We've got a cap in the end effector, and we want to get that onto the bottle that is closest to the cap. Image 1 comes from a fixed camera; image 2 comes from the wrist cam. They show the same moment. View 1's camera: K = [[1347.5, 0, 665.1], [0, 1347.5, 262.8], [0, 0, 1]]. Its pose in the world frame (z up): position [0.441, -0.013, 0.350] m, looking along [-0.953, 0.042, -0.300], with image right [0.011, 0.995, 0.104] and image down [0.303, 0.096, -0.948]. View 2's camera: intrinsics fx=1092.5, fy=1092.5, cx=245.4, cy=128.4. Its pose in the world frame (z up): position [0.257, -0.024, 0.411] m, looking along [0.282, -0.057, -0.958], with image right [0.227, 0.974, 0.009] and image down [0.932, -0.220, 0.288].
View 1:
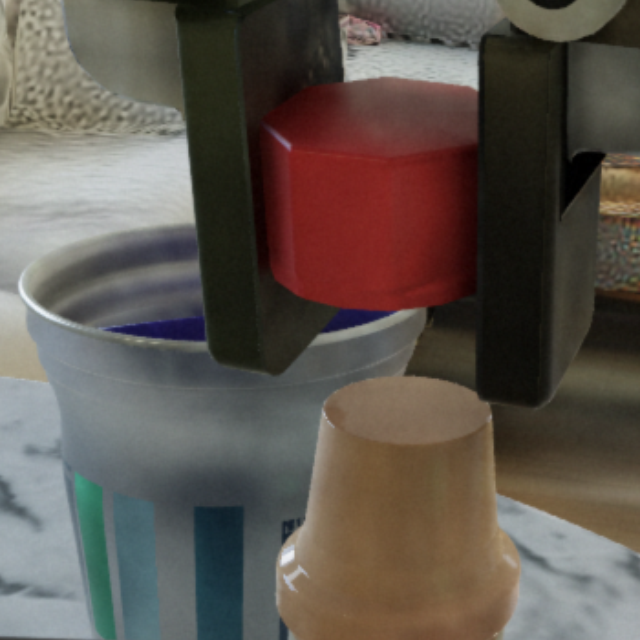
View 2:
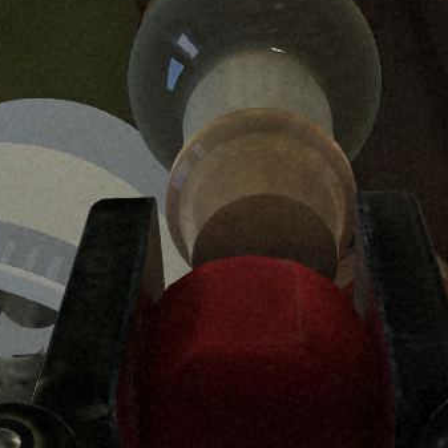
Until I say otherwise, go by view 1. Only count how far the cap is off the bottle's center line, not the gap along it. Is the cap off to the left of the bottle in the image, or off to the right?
It's off to the left.
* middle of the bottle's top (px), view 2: [264, 262]
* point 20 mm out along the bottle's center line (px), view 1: [417, 227]
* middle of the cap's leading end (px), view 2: [254, 352]
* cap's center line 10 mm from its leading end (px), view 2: [254, 414]
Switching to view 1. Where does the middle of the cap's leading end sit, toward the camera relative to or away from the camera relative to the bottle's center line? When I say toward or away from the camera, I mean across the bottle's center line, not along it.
toward
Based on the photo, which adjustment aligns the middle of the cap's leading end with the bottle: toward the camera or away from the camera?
away
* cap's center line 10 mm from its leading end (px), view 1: [389, 163]
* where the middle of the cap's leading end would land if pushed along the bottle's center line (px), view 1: [384, 414]
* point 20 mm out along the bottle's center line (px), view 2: [269, 341]
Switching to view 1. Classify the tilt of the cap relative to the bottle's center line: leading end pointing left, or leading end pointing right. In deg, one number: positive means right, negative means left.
4
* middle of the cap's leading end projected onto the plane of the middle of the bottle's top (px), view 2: [251, 282]
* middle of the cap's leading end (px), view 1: [391, 256]
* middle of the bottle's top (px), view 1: [408, 408]
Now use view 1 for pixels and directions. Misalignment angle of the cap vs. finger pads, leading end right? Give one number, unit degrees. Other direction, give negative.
0
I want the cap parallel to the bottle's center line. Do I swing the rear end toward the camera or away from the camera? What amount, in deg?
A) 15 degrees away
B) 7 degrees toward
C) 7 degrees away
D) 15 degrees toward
C
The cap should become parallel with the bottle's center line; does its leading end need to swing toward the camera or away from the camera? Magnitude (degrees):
toward, 7 degrees
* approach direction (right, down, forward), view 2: [-0.01, -0.29, 0.96]
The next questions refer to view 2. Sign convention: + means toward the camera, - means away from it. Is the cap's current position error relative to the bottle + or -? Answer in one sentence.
The error is -.
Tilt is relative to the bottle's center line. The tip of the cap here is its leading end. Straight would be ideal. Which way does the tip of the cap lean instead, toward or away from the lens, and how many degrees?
Toward the lens, 8°
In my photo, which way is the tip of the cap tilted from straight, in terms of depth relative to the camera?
Toward the camera
